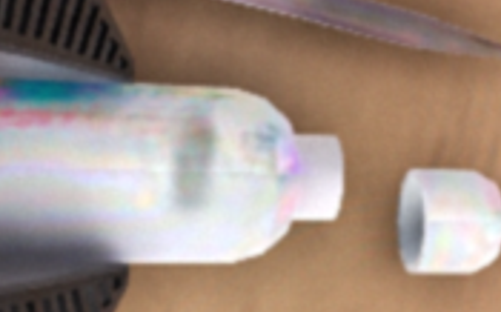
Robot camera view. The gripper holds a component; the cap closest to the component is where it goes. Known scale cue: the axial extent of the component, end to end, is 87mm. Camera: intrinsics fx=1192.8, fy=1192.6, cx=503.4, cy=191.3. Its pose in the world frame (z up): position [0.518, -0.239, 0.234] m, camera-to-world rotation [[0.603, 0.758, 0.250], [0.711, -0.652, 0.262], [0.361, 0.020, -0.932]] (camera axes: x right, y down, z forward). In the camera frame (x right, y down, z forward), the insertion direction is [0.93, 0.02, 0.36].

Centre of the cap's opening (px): (411, 220)
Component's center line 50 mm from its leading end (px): (41, 170)
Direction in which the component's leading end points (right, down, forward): [0.93, 0.02, 0.37]
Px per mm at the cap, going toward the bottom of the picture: 5.3
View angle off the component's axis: 77°

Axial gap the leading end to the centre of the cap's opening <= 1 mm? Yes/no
No
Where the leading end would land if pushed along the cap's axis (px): (415, 180)

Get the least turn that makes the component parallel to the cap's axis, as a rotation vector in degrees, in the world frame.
[0, 0, 0]

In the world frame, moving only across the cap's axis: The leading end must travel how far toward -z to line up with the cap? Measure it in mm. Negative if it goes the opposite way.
1.8

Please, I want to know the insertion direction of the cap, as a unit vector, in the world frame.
[0.67, 0.74, 0.00]

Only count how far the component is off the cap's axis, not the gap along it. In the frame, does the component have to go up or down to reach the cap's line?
It has to go down in the frame.

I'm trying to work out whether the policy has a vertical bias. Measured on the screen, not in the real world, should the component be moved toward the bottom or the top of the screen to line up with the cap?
Bottom
